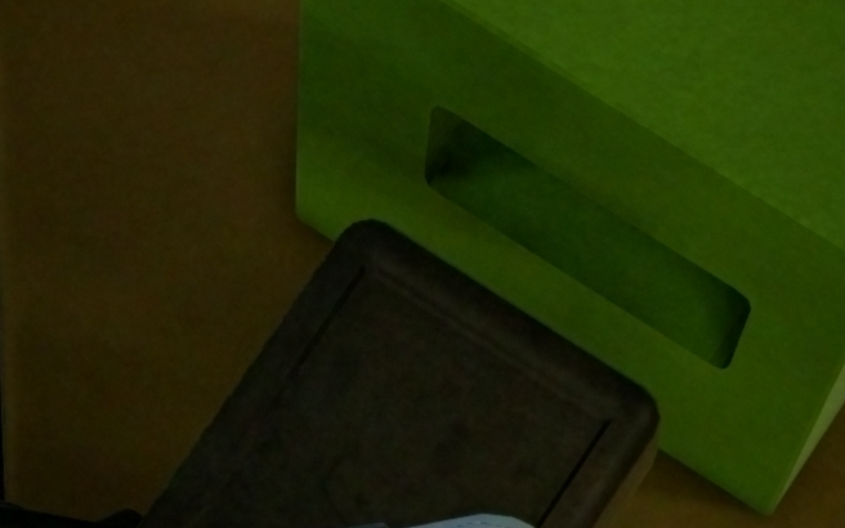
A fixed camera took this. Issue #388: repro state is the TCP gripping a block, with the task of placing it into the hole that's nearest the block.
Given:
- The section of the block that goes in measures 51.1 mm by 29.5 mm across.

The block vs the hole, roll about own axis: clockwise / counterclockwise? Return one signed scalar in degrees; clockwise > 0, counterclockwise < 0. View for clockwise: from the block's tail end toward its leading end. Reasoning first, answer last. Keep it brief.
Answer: Across its leading end, its midline runs from (376, 230) to (663, 414)
Matched to the hole, that would run from (376, 230) to (663, 415)
So it's rolled about 0°
Answer: 0
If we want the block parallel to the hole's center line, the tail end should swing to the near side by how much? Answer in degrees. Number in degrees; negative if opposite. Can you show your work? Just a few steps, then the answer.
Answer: If it were straight, the block would be seen about 72° from end-on
It's seen about 81° from end-on
Its tail end leans 81 - 72 = 9° to the far side, so its leading end points to the near side
Answer: 9
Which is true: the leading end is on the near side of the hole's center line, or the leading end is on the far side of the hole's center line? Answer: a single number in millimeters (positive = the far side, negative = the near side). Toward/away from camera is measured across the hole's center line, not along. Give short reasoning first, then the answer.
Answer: Leading end at (519, 322), hole at (582, 240)
Gap along the axis ≈ 19.3 mm
Pushed straight in, it lands at (593, 214)
Its miss has a component of 27.5 px to the near side
Scale that way ≈ 2.46 px/mm
Offset = 27.5 / 2.46 = 11.2 mm
Answer: -11.2
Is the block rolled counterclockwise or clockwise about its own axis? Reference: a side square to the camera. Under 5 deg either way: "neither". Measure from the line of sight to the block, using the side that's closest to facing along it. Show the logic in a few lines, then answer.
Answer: Across its leading end, its midline runs from (376, 230) to (663, 414)
Square to the camera, that would run from (376, 226) to (661, 418)
So it's rolled about 8° counterclockwise
Answer: Counterclockwise
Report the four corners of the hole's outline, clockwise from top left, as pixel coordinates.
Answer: (432, 99), (754, 300), (725, 374), (422, 183)
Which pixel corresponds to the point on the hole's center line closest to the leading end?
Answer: (509, 345)
